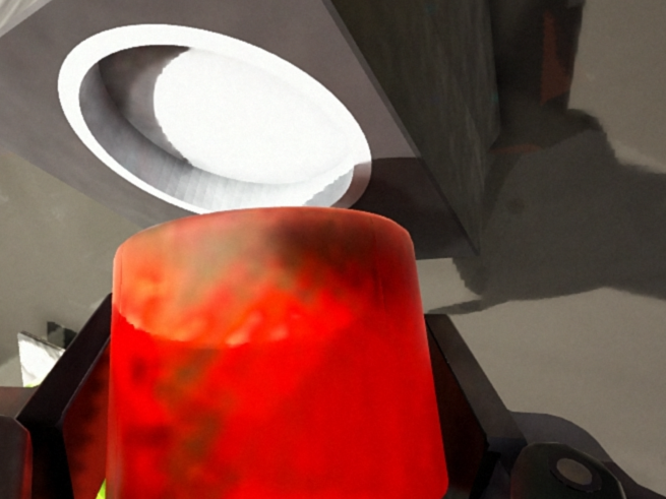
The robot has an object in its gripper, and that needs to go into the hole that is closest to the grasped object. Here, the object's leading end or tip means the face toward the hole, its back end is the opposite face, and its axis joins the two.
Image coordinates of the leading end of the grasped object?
(265, 246)

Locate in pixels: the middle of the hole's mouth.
(219, 154)

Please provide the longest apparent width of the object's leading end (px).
291 px

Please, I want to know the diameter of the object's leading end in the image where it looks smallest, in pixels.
70 px

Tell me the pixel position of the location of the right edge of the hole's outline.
(345, 191)

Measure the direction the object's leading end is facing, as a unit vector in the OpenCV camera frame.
[-0.08, -0.98, 0.16]

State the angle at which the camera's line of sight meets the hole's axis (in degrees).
58.3°

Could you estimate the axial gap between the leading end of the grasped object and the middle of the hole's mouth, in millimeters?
20 mm

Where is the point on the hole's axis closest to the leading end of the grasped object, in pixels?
(195, 238)

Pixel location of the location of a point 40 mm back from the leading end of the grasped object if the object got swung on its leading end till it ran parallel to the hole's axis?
(214, 471)

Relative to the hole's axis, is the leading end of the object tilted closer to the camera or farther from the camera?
Closer

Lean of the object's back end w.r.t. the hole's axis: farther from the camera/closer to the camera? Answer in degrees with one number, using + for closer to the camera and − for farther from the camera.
-7.3

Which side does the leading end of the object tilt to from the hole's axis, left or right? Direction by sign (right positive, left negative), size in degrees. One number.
-16.8

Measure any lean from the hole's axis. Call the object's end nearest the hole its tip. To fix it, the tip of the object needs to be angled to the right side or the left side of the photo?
It needs to be angled to the right side.

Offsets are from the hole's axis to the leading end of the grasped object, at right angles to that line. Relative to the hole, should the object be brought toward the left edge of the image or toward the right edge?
It should be brought toward the left edge.

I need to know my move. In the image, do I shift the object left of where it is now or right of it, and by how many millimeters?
Left of it, 13 mm

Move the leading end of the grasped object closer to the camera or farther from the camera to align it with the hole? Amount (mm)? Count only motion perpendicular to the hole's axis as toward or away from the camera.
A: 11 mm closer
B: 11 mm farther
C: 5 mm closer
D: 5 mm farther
D
